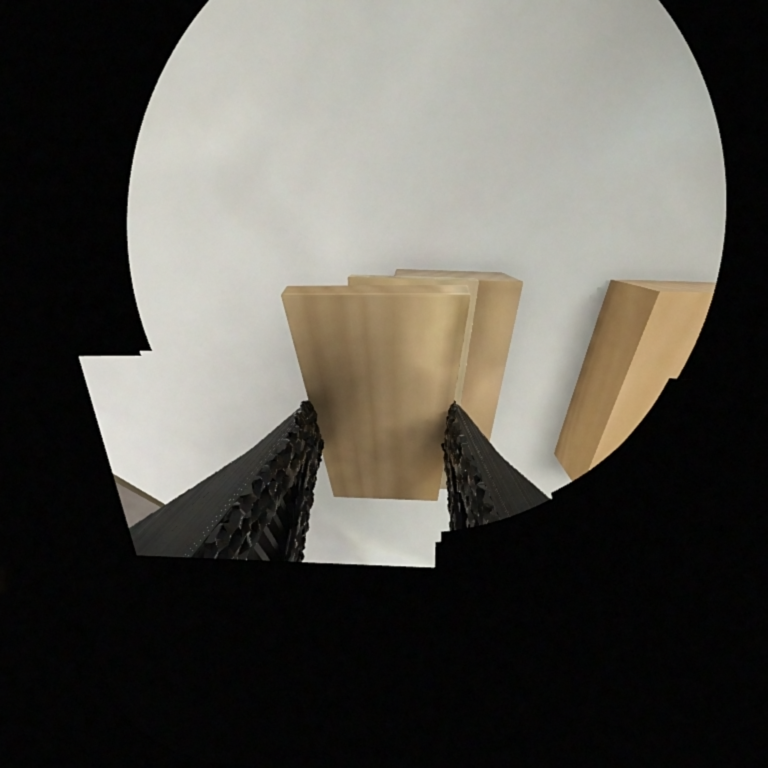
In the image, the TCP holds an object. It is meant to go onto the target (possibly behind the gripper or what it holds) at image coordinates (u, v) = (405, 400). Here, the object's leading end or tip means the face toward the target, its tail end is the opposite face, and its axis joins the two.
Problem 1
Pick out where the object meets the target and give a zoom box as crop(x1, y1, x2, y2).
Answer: crop(110, 150, 570, 610)
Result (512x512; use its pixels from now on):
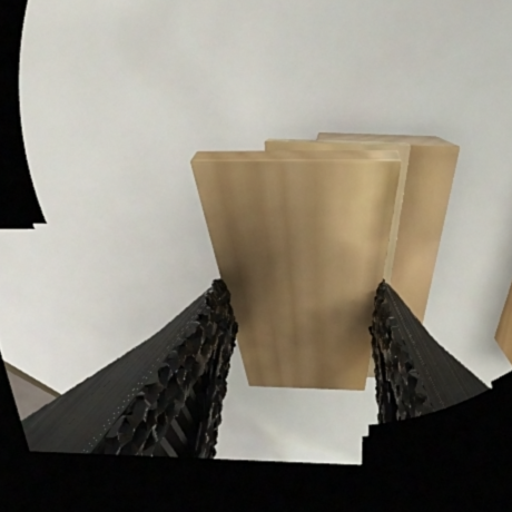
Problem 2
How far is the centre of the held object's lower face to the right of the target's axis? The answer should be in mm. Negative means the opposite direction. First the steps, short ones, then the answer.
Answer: Leading end at (302, 294), target at (329, 278)
Gap along the axis ≈ 20.0 mm
Pushed straight on, it lands at (306, 266)
Its miss has a component of 23.4 px to the left
Scale that way ≈ 2.63 px/mm
Offset = 23.4 / 2.63 = 8.9 mm
Answer: -8.9
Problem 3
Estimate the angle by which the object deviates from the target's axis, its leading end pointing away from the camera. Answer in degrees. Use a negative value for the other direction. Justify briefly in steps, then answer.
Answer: If it were straight, the object would be seen about 32° from end-on
It's seen about 47° from end-on
Its tail end leans 47 - 32 = 15° further from the camera, so its leading end points nearer to the camera
Answer: -15
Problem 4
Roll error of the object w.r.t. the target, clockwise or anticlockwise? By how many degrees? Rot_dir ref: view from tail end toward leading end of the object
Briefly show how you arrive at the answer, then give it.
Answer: Across its leading end, its midline runs from (231, 293) to (376, 296)
Matched to the target, that would run from (230, 291) to (376, 298)
So it's rolled about 2° anticlockwise
Answer: Anticlockwise, 2 degrees
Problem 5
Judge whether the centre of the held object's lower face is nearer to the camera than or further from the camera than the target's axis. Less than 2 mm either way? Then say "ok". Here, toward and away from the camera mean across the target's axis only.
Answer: Nearer
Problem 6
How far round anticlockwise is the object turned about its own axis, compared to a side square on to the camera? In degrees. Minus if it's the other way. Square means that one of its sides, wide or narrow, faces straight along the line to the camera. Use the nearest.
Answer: 5
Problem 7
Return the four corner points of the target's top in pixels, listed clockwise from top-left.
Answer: (263, 140), (412, 144), (377, 379), (270, 372)
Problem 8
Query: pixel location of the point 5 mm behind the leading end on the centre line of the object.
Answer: (301, 306)
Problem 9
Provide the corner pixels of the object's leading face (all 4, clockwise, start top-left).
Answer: (196, 149), (399, 148), (364, 378), (251, 374)
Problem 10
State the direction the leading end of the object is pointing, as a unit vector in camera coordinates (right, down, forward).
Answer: [0.06, -0.66, 0.75]
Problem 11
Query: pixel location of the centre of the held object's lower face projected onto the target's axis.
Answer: (329, 307)
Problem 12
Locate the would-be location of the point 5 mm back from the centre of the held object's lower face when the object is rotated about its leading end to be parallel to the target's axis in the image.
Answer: (301, 303)
